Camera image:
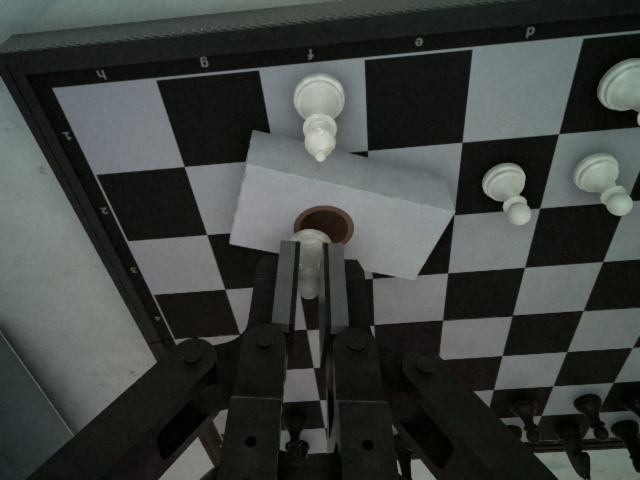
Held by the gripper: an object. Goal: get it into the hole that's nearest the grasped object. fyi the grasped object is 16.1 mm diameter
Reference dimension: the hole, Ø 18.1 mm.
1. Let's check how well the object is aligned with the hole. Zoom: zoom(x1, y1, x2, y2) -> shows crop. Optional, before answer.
zoom(260, 190, 390, 320)
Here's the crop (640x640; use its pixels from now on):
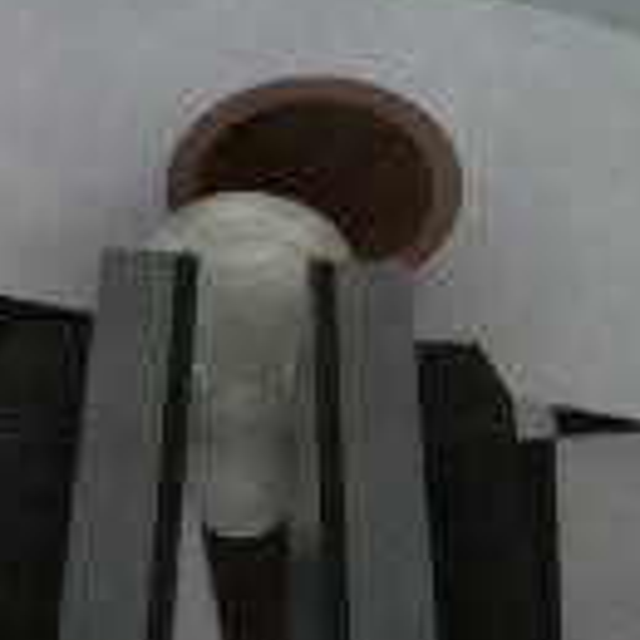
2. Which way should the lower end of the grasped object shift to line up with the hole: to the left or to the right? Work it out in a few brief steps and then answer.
Leading end at (248,267), hole at (314,193)
Gap along the axis ≈ 2.5 mm
Pushed straight in, it lands at (248,245)
Its miss has a component of 66.2 px to the left
Scale that way ≈ 13.18 px/mm
Offset = 66.2 / 13.18 = 5.0 mm
So: right
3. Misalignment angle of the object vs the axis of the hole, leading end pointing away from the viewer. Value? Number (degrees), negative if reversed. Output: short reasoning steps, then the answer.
If it were straight, the object would be seen about 43° from end-on
It's seen about 42° from end-on
Its tail end leans 43 - 42 = 1° toward the viewer, so its leading end points away from the viewer
So: 1
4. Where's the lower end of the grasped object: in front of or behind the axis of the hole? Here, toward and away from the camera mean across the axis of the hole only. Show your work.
Leading end at (248,267), hole at (314,193)
Gap along the axis ≈ 2.5 mm
Pushed straight in, it lands at (248,245)
Its miss has a component of 52.0 px away from the viewer
Scale that way ≈ 9.85 px/mm
Offset = 52.0 / 9.85 = 5.3 mm
So: behind
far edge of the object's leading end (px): (249,344)
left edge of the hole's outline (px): (193,194)
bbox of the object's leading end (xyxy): [141, 186, 354, 344]
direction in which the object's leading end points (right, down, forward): [0.01, -0.67, 0.75]
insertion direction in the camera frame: [-0.01, -0.67, 0.74]
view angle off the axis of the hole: 41 degrees
